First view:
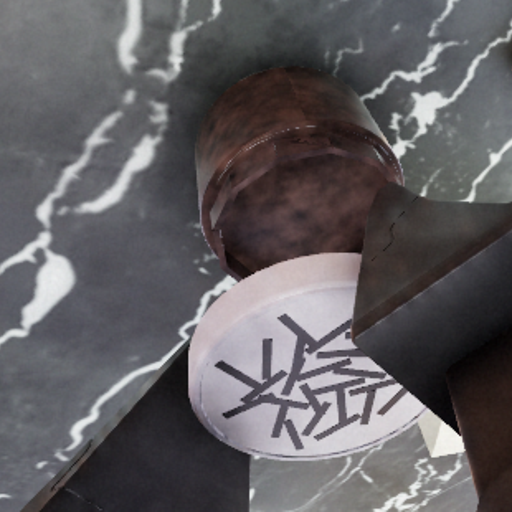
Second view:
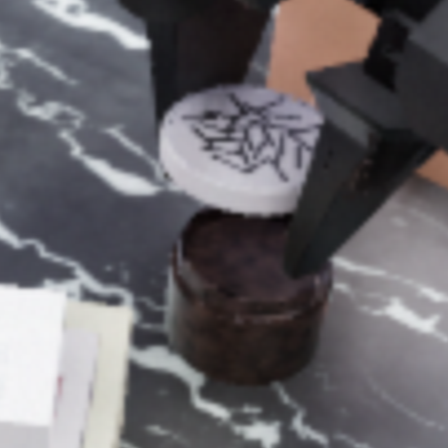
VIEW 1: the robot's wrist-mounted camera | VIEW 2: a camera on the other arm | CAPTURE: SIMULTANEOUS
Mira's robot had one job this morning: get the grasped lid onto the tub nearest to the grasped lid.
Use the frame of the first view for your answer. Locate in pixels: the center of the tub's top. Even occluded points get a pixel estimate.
x=313, y=231
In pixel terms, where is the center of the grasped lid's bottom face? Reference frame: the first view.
x=321, y=348
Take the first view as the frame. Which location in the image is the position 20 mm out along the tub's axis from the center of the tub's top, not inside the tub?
x=335, y=298
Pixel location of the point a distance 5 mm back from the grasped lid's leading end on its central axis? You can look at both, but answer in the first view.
x=324, y=369
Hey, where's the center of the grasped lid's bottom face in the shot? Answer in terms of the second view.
x=249, y=160
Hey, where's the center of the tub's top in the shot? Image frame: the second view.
x=255, y=248
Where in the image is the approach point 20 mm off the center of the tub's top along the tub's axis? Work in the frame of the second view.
x=263, y=193
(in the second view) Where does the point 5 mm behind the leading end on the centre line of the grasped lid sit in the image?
x=251, y=145
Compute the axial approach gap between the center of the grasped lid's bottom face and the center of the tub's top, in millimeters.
27.3 mm
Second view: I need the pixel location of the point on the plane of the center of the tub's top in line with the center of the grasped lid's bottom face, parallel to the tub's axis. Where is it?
x=238, y=236
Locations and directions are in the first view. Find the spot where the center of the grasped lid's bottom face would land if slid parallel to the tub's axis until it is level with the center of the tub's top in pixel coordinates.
x=292, y=249
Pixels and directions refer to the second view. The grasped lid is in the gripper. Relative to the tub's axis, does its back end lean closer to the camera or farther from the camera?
Farther
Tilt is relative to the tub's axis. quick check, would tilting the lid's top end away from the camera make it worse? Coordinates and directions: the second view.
yes
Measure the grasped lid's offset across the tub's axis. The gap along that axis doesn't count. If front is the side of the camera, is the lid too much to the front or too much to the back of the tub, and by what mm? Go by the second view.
Too much to the back, 3.9 mm.
